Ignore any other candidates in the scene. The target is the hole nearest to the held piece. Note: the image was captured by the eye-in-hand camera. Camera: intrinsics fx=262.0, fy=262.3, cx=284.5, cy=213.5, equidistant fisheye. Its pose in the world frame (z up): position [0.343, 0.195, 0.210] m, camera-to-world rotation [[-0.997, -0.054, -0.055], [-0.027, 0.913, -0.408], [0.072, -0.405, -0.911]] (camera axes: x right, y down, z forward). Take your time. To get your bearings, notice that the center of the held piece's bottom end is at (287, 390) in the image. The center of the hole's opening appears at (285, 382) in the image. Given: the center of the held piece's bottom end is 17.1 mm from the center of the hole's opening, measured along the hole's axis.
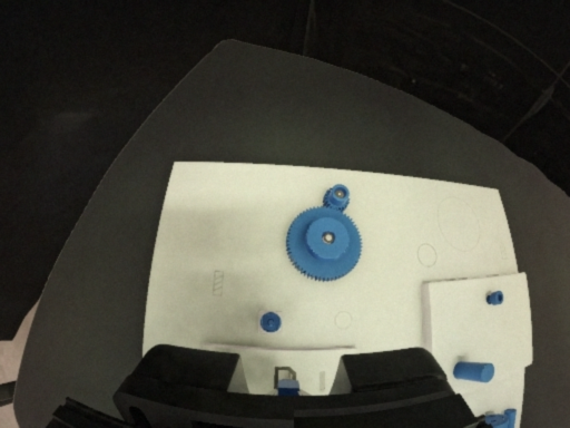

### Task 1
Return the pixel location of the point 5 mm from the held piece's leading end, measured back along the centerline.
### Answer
(287, 392)

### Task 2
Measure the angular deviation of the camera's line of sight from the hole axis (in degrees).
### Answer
13.4

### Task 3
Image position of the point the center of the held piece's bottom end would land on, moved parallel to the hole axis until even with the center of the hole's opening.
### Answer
(285, 384)

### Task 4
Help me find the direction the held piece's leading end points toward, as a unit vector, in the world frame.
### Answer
[-0.08, -0.08, -0.99]

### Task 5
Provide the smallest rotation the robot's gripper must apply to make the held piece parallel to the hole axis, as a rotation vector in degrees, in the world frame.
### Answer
[4, -5, 0]

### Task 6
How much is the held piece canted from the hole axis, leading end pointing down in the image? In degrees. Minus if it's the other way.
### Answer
-4.2

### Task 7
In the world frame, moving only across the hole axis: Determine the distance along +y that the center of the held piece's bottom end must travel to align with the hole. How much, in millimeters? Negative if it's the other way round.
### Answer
-2.2

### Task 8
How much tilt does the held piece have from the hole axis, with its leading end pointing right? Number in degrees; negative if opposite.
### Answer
4.6

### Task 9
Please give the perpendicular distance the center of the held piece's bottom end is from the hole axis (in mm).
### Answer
2.2
